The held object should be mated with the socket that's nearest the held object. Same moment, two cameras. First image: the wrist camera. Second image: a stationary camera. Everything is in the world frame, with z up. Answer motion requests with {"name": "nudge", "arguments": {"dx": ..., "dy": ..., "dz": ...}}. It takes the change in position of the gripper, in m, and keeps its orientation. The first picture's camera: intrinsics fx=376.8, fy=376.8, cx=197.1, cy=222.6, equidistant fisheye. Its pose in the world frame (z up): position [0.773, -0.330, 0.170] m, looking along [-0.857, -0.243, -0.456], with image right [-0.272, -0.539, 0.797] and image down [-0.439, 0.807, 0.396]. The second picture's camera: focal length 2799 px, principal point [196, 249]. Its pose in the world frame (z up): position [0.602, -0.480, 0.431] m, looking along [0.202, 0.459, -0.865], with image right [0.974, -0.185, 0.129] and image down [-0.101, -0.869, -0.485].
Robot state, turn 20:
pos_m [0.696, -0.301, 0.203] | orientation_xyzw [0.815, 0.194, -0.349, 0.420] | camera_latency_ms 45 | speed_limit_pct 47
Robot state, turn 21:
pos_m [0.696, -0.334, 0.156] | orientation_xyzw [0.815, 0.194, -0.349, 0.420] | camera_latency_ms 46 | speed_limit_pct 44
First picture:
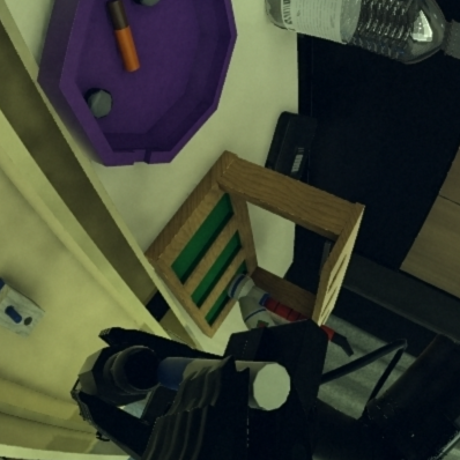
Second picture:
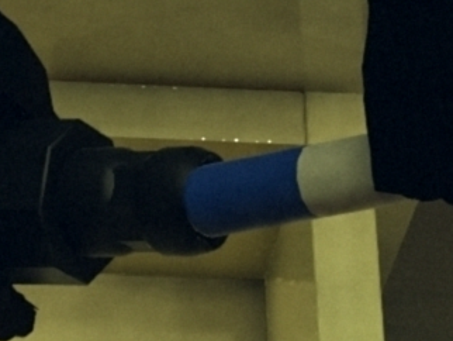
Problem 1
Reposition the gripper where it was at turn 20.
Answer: {"name": "nudge", "arguments": {"dx": 0.000, "dy": 0.033, "dz": 0.047}}
